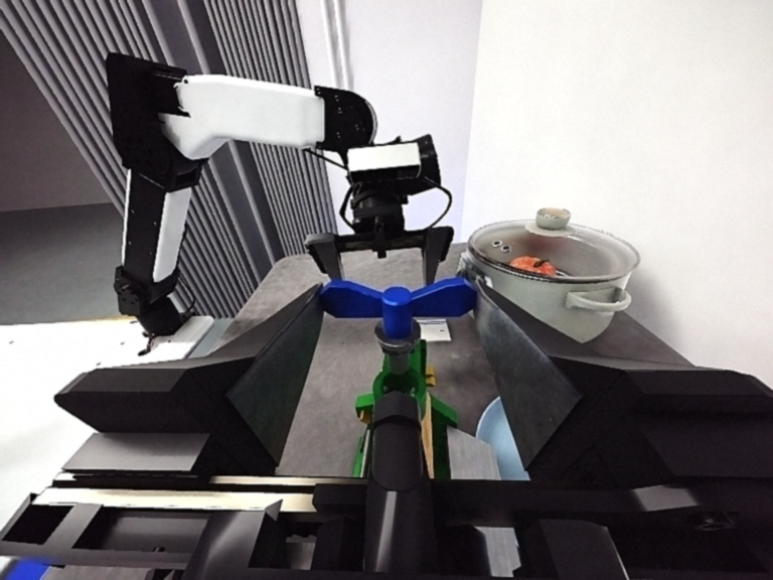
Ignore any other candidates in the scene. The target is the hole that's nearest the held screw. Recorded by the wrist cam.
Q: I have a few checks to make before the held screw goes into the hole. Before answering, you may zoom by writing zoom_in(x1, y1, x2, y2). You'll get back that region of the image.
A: zoom_in(340, 300, 470, 430)
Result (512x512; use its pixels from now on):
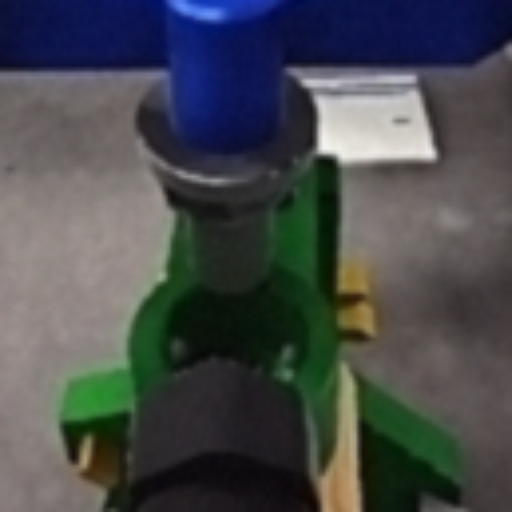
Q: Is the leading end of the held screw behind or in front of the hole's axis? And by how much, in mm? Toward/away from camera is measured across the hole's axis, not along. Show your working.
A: Leading end at (230, 266), hole at (232, 337)
Gap along the axis ≈ 2.9 mm
Pushed straight in, it lands at (231, 279)
Its miss has a component of 57.6 px away from the viewer
Scale that way ≈ 5.77 px/mm
Offset = 57.6 / 5.77 = 10.0 mm
Answer: 10.0 mm behind
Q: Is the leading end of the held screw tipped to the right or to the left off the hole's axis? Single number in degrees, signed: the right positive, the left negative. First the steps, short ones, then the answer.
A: Leading end at (230, 266)
30 mm back along its center line: (227, 116)
If it were straight, that would be at (220, 114)
The difference has a component of 6.3 px to the right
At about 7.61 px/mm, that's 6.3 / 7.61 = 0.8 mm
Its rear end leans asin(0.8 / 30) = 2° that way, so its leading end points to the left
Answer: -2
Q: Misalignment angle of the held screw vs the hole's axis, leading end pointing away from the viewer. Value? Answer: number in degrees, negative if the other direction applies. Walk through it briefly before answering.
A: If it were straight, the held screw would be seen about 40° from end-on
It's seen about 39° from end-on
Its rear end leans 40 - 39 = 1° toward the viewer, so its leading end points away from the viewer
Answer: 1
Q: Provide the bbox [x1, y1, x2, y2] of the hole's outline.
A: [161, 279, 303, 402]
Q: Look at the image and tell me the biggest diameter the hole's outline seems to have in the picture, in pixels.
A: 143
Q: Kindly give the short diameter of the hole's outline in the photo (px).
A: 122
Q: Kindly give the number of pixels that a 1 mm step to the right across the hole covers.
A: 7.1
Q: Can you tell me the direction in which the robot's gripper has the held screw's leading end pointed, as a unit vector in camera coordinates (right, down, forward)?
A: [0.04, 0.83, 0.56]
